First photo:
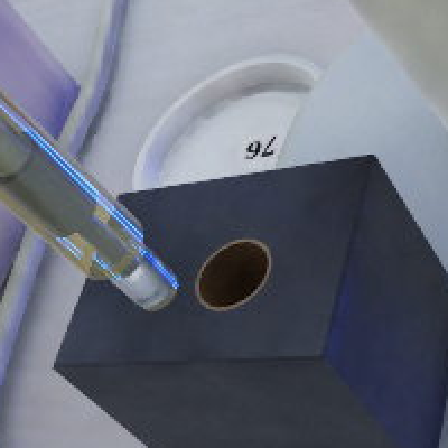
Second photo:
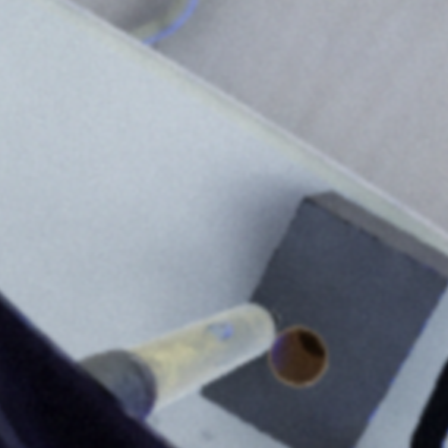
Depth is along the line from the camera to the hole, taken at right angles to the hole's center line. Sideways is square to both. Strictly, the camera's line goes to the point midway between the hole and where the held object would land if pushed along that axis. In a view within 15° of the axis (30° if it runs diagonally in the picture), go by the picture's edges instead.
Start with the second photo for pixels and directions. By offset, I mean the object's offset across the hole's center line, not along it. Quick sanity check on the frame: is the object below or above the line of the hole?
Above
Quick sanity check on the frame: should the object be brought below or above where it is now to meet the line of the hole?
Below
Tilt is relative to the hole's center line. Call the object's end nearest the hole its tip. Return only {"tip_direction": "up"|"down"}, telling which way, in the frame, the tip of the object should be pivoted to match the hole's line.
{"tip_direction": "up"}
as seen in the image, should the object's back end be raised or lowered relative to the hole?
it should be lowered.
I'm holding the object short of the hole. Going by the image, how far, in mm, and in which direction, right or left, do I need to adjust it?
5 mm, right
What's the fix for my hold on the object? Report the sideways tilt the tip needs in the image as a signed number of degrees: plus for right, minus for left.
-3°
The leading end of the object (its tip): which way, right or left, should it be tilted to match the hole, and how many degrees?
Left, 3°
